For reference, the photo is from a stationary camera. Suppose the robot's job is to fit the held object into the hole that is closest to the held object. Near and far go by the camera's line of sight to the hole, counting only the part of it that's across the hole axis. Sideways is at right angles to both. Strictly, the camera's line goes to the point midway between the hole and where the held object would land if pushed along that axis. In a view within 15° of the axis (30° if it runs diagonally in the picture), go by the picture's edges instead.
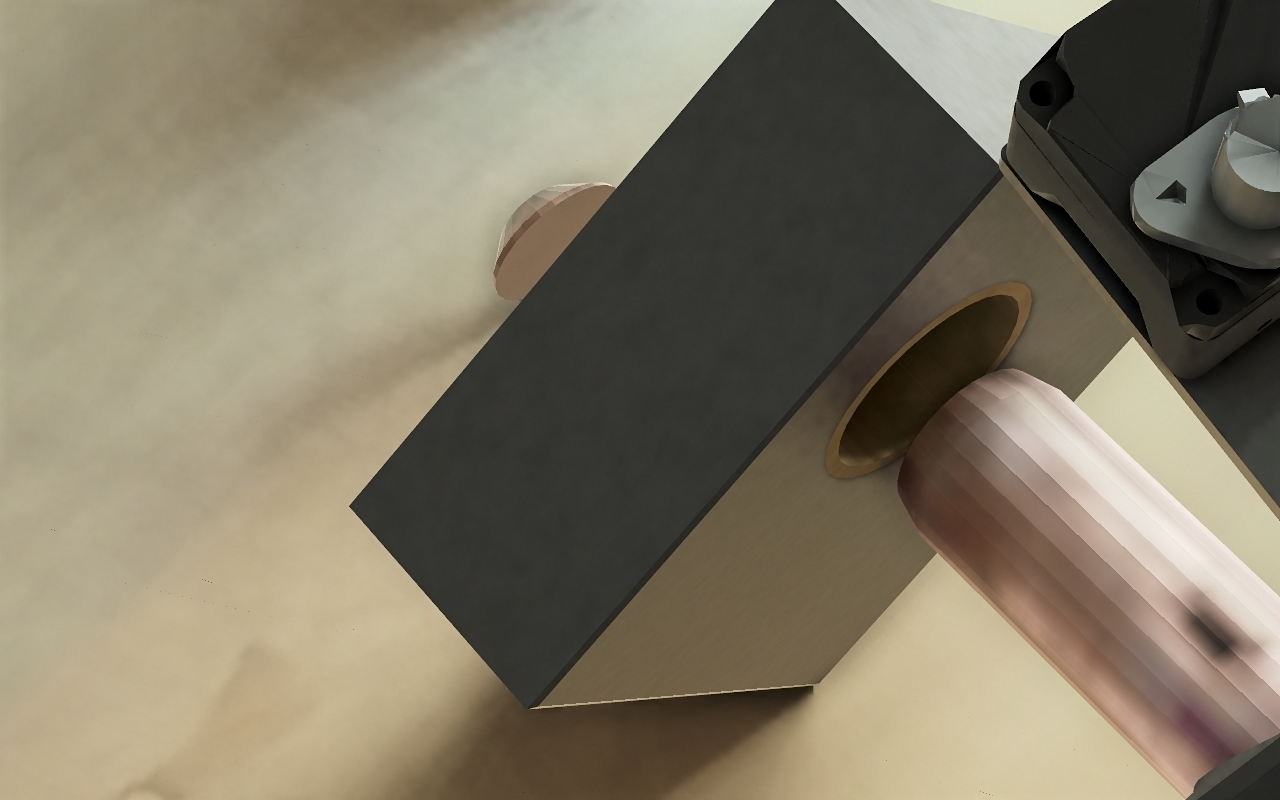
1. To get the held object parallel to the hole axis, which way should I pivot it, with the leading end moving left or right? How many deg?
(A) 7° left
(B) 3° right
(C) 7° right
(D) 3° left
B
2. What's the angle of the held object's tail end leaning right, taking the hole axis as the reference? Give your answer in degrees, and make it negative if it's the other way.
3
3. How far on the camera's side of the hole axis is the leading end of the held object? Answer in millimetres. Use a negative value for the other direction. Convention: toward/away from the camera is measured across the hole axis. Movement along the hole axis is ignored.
-19.2
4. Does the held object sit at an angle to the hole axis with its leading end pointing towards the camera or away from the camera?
Away
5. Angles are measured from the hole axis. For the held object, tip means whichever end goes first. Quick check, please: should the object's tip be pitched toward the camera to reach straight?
Yes
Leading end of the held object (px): [963, 437]
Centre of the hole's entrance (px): [929, 381]
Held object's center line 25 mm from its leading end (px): [1108, 574]
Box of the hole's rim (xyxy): [838, 294, 1018, 465]
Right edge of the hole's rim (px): [1017, 297]
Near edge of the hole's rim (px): [903, 353]
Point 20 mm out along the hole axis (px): [1048, 506]
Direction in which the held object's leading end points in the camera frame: [-0.62, -0.62, 0.49]
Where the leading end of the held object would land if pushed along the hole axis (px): [953, 427]
